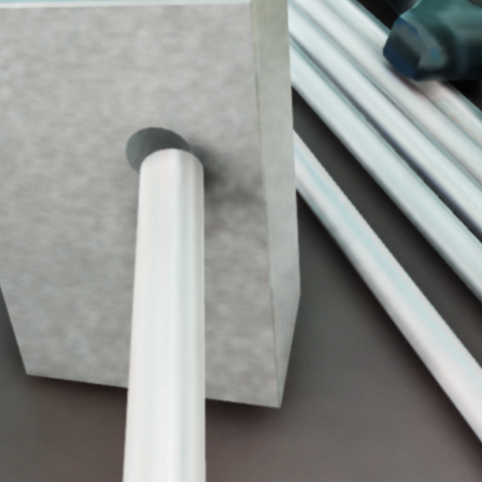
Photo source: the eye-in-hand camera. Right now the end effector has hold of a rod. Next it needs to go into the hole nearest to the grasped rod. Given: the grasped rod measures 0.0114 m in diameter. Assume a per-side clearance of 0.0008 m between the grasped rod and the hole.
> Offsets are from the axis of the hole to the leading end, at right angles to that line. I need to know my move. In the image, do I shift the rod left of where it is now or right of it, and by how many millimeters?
Left of it, 3 mm
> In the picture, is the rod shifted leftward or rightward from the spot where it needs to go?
It's shifted rightward.
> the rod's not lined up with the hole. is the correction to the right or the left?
to the left
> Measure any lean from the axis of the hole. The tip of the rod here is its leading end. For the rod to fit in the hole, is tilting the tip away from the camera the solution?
Yes
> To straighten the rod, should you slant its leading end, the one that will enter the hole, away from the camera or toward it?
away
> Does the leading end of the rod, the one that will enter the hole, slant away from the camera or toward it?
toward
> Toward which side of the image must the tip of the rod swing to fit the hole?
Right
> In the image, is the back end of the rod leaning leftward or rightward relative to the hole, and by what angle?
Rightward, 13°
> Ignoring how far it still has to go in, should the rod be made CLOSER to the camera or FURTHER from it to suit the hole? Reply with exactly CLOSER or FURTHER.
FURTHER
